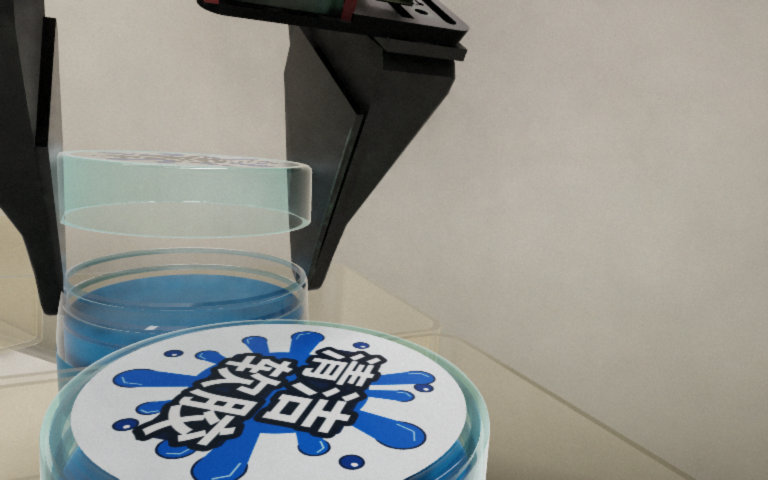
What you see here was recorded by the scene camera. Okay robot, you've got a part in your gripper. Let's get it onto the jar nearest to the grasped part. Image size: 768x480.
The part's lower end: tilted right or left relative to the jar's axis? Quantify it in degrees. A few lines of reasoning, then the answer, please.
Lower end at [190, 216]
10 mm back along its center line: [191, 180]
If it were straight, that would be at [191, 180]
The difference has a component of 0.1 px right
At about 3.88 px/mm, that's 0.1 / 3.88 = 0.0 mm
Its top leans asin(0.0 / 10) = 0° that way
Answer: 0°

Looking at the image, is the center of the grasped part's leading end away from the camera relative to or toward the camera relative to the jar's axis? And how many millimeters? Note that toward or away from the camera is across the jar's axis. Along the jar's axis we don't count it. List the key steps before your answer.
Lower end at [190, 216], jar at [191, 270]
Gap along the axis ≈ 14.5 mm
Pushed straight on, it lands at [190, 267]
Its miss has a component of 2.8 px away from the camera
Scale that way ≈ 0.89 px/mm
Offset = 2.8 / 0.89 = 3.1 mm
Answer: 3.1 mm away

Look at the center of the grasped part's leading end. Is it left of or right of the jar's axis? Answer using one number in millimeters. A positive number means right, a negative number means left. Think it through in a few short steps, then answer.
Lower end at [190, 216], jar at [191, 270]
Gap along the axis ≈ 14.5 mm
Pushed straight on, it lands at [190, 267]
Its miss has a component of 0.7 px left
Scale that way ≈ 3.8 px/mm
Offset = 0.7 / 3.8 = 0.2 mm
Answer: -0.2
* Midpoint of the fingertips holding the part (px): [186, 265]
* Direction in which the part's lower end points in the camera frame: [-0.07, 0.98, 0.17]
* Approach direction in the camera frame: [-0.07, 0.98, 0.19]
